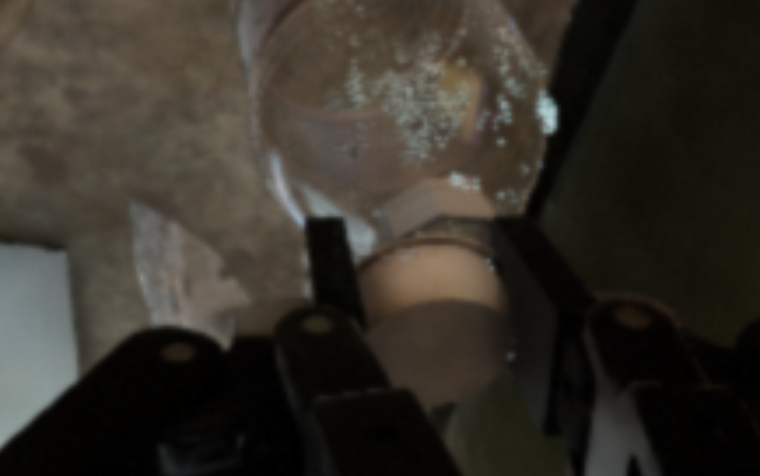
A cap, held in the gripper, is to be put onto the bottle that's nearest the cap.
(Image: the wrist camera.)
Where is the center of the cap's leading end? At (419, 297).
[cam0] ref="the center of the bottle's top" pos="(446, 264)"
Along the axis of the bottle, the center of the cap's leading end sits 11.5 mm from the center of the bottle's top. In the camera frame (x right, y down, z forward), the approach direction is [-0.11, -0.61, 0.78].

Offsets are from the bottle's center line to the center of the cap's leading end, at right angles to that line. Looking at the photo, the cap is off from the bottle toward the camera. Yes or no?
Yes

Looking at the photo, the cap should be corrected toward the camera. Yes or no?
No

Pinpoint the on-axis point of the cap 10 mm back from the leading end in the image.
(432, 339)

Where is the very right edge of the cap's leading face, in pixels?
(504, 270)

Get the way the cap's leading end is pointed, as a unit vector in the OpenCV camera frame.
[-0.11, -0.62, 0.78]

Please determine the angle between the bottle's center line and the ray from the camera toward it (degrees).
45 deg

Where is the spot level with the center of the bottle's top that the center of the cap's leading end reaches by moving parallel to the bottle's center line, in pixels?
(406, 253)
